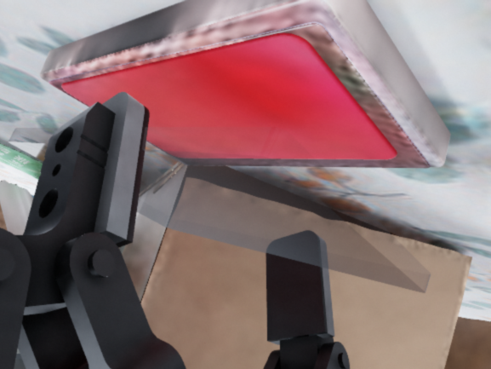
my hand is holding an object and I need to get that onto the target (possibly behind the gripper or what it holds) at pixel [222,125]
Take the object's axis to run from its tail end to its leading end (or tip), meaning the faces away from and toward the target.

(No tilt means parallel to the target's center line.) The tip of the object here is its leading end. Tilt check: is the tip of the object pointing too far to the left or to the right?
right
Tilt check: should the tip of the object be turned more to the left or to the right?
left
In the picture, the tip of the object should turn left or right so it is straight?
left
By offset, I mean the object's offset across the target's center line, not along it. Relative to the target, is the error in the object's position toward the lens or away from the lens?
Toward the lens
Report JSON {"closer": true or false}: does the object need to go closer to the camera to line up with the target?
{"closer": false}
